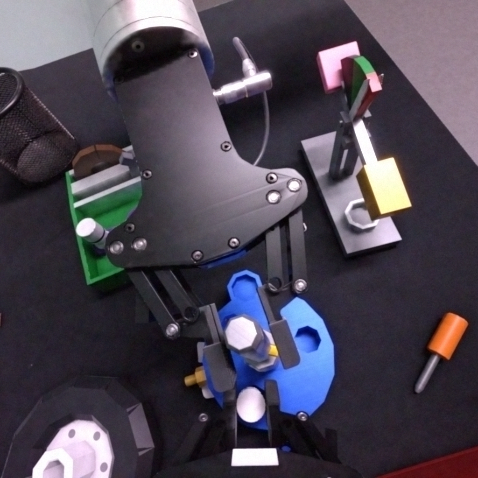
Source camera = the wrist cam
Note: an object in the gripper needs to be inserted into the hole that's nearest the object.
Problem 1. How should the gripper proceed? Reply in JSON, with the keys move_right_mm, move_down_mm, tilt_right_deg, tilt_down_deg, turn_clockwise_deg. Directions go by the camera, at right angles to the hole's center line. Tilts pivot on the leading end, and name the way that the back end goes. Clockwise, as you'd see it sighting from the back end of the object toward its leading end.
{"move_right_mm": 2.1, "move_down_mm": -0.3, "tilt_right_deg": -8, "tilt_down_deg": 0, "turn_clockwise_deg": 0}
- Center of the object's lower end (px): [250, 401]
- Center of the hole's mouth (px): [253, 400]
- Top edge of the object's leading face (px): [250, 386]
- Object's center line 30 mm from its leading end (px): [250, 404]
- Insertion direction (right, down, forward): [0.16, 0.41, 0.90]
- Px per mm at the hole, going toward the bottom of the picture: 1.6
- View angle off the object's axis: 4 deg

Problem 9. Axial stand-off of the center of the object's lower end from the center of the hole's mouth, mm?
Can't tell exactly when looking along the axis: about 0 to 8 mm. A side view would settle it.
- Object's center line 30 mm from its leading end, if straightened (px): [244, 405]
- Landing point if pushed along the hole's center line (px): [250, 400]
